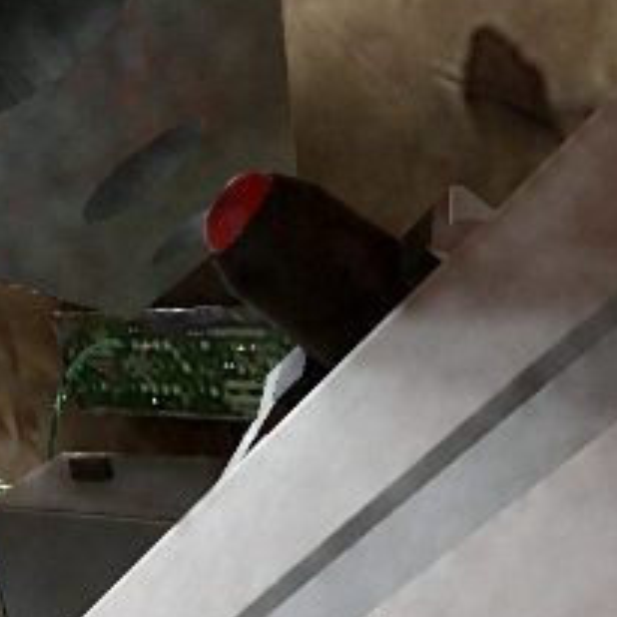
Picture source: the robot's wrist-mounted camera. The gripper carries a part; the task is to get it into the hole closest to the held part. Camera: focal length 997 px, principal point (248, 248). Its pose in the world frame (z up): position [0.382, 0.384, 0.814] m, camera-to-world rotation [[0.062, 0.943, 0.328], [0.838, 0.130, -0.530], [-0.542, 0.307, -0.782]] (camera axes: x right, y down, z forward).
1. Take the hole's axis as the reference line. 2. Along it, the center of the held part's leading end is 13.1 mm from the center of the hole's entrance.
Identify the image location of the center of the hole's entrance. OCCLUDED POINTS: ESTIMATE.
(145, 172)
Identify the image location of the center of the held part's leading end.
(217, 196)
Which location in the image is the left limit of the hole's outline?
(84, 222)
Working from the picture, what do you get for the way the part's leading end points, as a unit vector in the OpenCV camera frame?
[-0.80, -0.58, -0.17]
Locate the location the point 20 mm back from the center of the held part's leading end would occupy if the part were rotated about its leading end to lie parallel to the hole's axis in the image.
(286, 279)
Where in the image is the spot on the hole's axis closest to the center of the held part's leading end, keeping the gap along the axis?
(188, 225)
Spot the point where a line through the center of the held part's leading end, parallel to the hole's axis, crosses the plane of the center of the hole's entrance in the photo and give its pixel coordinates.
(172, 142)
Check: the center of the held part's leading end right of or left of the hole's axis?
right
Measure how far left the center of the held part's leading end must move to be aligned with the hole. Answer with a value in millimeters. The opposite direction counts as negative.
8
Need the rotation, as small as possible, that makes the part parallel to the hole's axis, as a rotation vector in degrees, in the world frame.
[16, -16, -1]
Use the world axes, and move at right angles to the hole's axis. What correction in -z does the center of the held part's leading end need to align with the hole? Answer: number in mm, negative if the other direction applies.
-2
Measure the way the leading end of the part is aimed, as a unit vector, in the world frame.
[-0.65, -0.65, 0.38]
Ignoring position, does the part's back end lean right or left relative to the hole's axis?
right
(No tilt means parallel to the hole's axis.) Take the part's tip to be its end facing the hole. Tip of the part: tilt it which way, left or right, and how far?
14° to the right
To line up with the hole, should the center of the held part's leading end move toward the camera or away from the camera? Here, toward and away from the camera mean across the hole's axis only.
away
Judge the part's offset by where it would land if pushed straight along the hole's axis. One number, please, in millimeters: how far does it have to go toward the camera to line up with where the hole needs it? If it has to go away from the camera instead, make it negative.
-4 mm
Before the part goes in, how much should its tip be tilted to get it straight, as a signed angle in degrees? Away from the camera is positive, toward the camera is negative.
+18°
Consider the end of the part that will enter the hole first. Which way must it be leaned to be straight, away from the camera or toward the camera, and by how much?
Away from the camera, 18°
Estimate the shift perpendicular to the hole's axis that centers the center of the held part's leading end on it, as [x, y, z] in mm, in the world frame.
[5.9, -6.0, 1.6]
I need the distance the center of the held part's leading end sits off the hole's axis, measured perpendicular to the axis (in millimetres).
9
